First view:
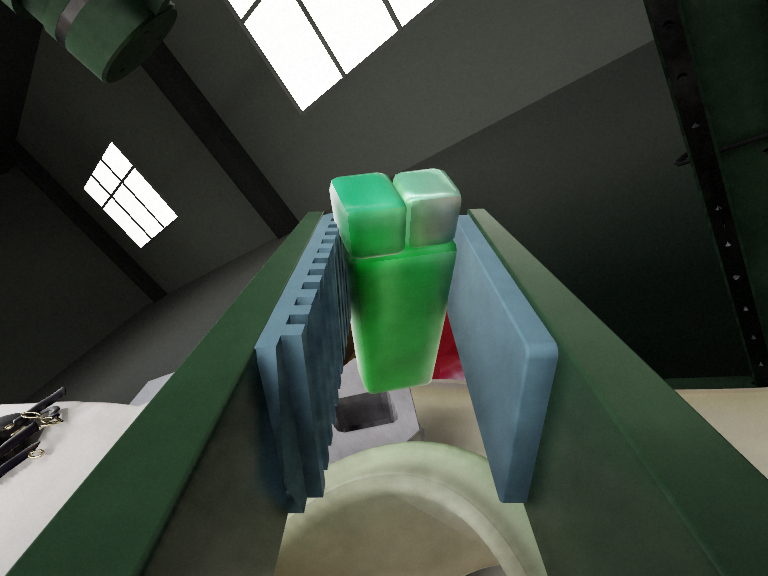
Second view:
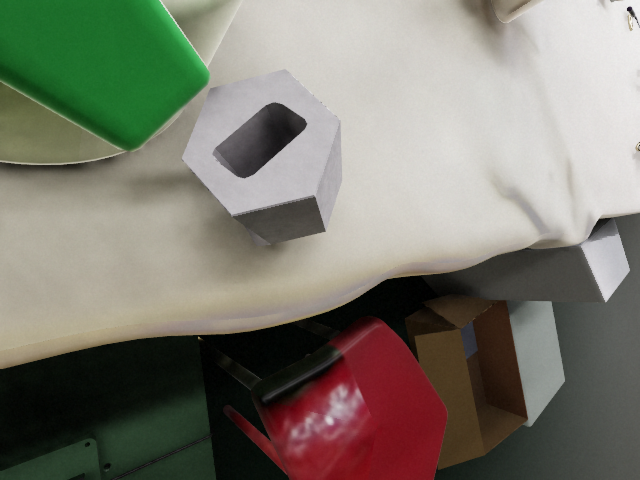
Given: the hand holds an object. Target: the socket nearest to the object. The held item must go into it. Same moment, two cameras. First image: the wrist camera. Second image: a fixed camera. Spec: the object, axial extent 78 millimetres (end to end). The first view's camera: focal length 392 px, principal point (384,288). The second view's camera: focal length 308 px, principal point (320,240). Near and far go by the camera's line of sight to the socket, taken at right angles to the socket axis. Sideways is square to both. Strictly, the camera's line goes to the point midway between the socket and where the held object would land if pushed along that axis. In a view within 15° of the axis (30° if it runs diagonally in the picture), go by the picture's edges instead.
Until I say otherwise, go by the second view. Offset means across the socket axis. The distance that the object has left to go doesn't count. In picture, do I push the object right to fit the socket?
Yes

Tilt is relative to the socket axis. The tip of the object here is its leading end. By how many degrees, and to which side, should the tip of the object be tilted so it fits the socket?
4.0° to the left
